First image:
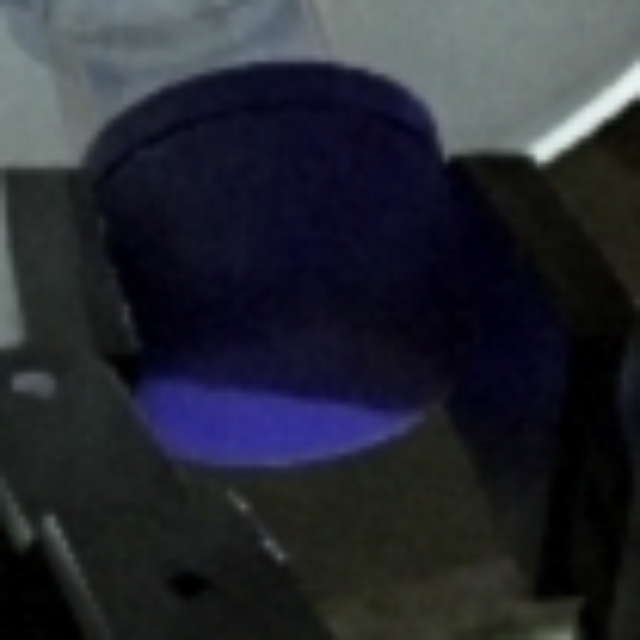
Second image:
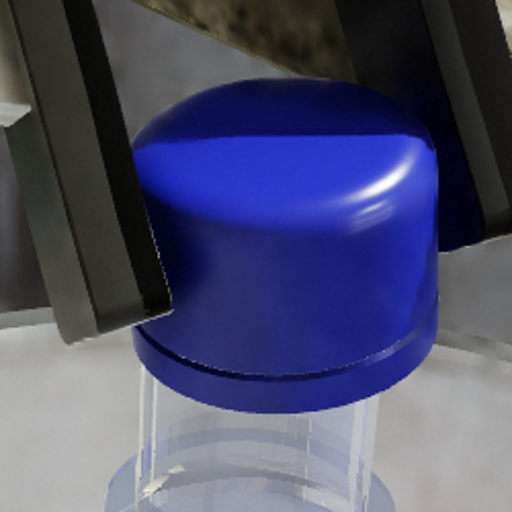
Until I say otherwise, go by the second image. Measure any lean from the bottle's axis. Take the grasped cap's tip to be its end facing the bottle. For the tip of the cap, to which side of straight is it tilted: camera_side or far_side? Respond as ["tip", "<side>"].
["tip", "far_side"]
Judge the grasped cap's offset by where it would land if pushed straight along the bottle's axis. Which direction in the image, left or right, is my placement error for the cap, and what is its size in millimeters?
Right, 2.1 mm
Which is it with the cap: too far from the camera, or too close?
Too far from the camera, 1.5 mm.
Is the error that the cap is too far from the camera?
Yes
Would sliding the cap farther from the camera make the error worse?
Yes
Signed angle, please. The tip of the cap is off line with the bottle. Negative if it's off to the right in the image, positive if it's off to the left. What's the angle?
-5°
